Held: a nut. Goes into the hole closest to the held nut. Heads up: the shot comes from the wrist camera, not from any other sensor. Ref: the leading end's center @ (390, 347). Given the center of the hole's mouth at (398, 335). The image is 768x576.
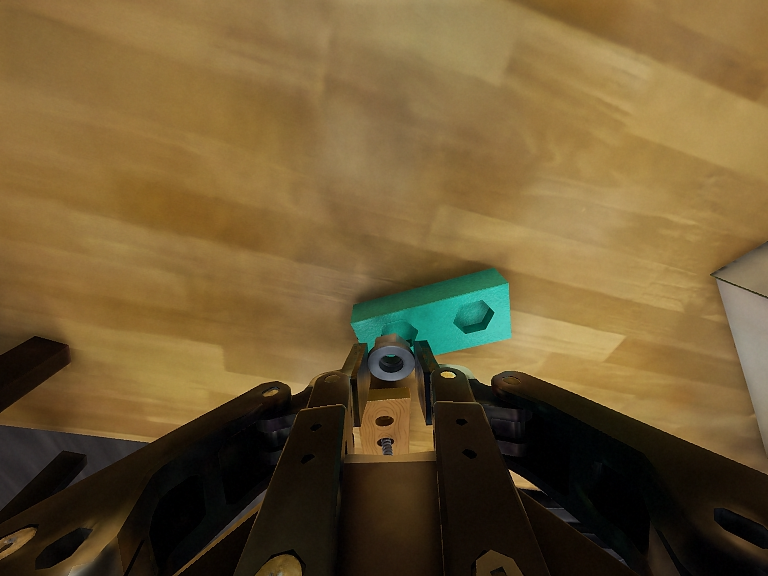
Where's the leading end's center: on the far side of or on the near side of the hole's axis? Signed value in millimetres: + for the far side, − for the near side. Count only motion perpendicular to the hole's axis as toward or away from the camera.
-7
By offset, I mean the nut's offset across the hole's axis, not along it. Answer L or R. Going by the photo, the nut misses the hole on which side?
L
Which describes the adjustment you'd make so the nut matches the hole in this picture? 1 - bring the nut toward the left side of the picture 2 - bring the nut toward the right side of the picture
2
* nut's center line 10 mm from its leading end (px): (391, 361)
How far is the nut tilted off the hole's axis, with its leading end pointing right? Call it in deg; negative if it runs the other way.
1
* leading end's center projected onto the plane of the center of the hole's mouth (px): (389, 327)
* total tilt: 1°
